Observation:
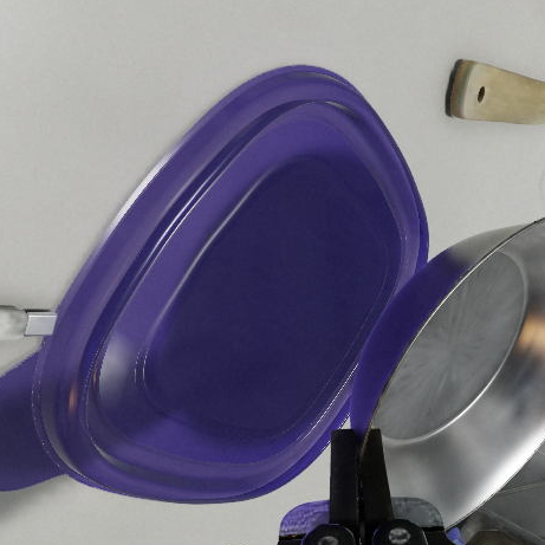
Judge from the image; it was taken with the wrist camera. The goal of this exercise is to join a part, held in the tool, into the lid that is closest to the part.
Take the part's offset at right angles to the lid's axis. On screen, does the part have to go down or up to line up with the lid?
Down
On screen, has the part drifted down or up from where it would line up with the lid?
Up
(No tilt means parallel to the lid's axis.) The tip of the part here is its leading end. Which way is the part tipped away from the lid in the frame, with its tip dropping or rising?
rising
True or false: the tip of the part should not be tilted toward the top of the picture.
True
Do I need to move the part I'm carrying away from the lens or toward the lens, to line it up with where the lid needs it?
I need to move it toward the lens.
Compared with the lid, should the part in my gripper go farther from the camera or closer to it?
It should go closer to the camera.
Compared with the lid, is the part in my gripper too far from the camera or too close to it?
It's too far from the camera.
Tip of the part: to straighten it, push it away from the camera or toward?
Toward
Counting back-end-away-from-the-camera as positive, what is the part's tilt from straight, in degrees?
-10 degrees
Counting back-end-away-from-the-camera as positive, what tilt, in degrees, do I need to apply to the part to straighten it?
10 degrees
